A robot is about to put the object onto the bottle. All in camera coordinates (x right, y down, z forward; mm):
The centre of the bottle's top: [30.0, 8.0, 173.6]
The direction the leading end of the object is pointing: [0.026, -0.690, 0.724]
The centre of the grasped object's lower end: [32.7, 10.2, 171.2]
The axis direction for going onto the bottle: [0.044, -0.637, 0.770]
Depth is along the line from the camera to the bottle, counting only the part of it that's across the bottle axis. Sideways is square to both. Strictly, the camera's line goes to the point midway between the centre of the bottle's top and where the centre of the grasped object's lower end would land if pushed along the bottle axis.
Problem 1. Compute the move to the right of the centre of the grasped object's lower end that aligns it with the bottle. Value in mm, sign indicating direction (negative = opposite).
-2.8
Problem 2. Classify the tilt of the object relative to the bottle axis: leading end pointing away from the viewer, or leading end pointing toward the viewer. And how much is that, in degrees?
toward, 4°
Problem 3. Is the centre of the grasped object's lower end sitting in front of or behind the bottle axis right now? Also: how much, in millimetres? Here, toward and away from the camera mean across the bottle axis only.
behind, 0.7 mm
